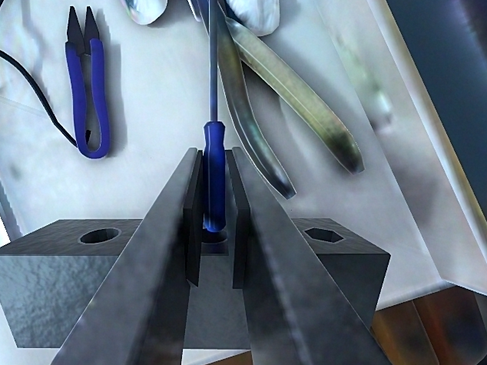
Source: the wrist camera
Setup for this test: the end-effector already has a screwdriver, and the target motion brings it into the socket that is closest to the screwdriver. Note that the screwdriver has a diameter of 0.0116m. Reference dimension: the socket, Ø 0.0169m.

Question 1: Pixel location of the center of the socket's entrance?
(210, 234)
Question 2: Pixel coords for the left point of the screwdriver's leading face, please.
(205, 229)
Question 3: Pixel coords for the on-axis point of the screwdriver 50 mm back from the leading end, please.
(214, 122)
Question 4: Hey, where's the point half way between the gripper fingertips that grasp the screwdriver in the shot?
(214, 178)
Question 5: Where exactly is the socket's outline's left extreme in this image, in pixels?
(193, 235)
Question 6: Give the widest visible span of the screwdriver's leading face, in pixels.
19 px
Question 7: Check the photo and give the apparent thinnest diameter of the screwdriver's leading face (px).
8 px
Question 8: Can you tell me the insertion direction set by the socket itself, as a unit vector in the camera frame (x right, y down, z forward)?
[0.01, 0.96, 0.28]
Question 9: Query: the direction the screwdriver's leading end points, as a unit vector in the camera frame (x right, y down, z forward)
[0.01, 0.96, 0.29]
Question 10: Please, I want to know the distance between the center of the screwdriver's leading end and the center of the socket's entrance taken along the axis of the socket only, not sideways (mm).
0.8 mm
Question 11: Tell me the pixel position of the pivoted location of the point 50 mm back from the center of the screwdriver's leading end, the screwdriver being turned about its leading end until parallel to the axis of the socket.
(215, 122)
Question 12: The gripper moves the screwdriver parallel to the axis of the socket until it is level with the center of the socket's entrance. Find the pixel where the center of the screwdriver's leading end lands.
(215, 230)
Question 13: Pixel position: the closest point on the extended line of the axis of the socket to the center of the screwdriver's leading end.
(210, 233)
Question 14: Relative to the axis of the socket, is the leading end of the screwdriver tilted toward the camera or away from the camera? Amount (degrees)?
away, 1°
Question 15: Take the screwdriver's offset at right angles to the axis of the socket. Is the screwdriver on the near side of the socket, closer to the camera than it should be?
No
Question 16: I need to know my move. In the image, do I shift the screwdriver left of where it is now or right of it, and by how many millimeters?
Left of it, 2.2 mm
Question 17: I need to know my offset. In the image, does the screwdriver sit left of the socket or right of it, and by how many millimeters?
Right of it, 2.2 mm
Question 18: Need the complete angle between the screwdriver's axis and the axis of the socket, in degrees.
1°
